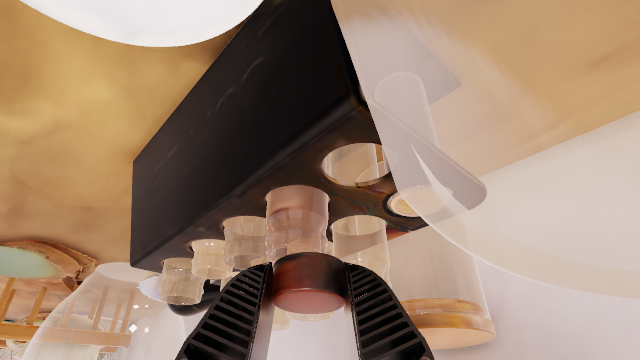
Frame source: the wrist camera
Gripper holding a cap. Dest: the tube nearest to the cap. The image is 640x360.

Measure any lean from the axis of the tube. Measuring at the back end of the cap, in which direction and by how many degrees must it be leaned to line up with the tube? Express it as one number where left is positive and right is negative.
-2°
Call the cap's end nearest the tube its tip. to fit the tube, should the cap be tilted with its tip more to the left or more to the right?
left
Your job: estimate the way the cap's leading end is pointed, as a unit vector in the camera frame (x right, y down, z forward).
[0.01, -0.79, 0.61]
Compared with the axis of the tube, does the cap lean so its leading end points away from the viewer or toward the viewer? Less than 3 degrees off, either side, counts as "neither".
away
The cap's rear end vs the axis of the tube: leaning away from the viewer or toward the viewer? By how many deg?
5 degrees toward
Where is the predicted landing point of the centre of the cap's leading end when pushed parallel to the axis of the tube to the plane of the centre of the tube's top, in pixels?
(310, 255)
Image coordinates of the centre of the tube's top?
(296, 256)
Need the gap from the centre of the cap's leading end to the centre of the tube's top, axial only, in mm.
5.7
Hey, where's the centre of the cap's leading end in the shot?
(310, 267)
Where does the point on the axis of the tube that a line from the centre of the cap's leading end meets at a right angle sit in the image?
(296, 269)
